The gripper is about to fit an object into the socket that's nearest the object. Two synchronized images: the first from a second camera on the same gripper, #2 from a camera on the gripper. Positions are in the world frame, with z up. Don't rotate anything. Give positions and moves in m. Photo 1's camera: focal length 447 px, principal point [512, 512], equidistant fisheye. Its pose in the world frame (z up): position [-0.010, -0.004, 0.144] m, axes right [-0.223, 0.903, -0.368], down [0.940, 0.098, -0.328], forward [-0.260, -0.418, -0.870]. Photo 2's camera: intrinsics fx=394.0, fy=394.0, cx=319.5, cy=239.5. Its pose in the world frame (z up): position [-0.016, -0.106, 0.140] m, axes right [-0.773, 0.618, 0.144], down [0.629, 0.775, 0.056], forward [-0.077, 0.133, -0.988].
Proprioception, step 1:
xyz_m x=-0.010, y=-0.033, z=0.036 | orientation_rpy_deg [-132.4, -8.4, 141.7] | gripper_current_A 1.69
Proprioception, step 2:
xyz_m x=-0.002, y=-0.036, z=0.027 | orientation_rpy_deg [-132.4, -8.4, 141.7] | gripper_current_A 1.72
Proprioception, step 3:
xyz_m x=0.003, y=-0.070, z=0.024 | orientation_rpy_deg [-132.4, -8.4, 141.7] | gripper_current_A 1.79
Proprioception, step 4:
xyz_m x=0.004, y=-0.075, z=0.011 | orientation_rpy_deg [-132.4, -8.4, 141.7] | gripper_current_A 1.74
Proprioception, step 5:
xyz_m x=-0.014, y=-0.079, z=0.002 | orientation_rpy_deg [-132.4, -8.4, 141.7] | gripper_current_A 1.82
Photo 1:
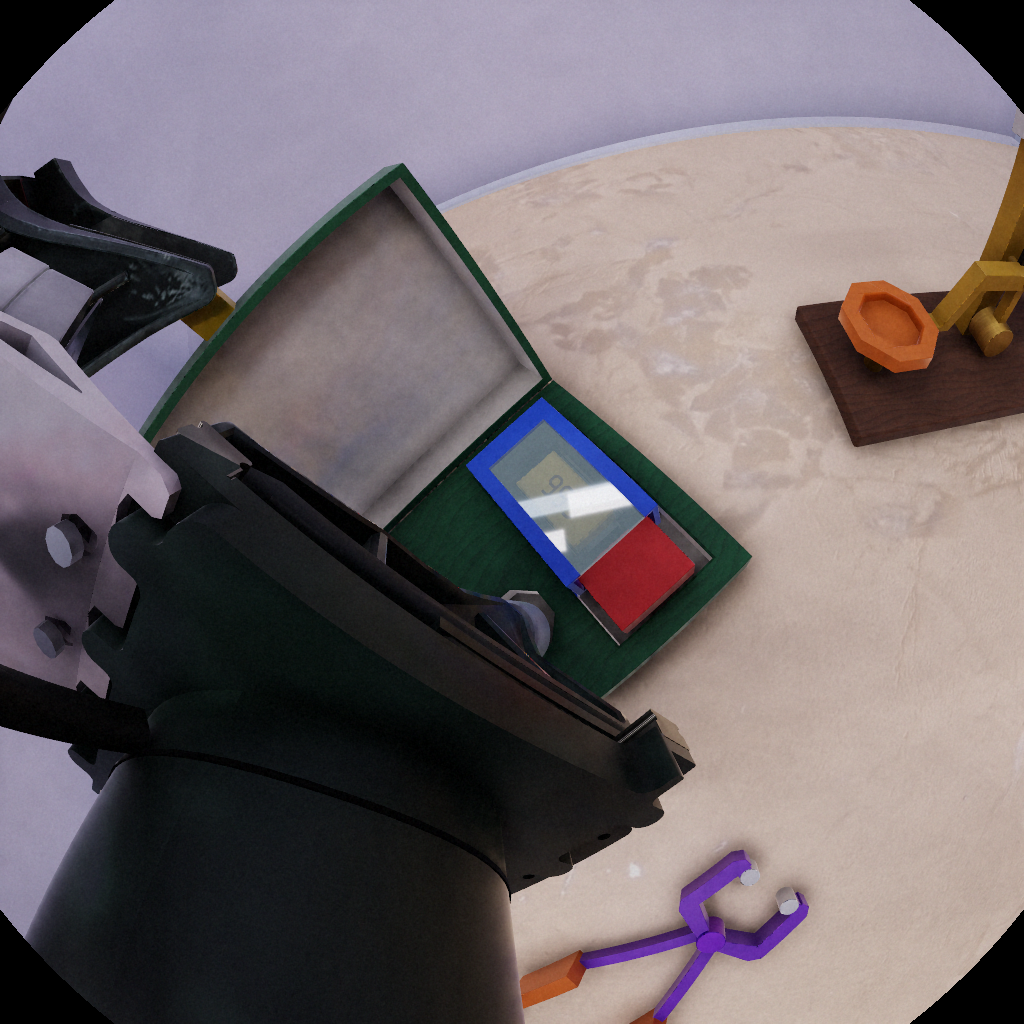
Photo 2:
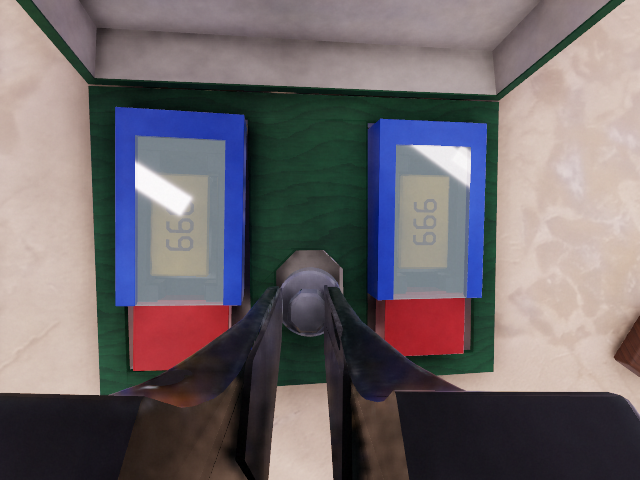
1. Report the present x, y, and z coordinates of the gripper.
x=-0.014, y=-0.079, z=0.002
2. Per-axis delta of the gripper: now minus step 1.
x=-0.004, y=-0.046, z=-0.034
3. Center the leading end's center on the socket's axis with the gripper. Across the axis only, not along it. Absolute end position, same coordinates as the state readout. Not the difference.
x=-0.017, y=-0.083, z=0.002
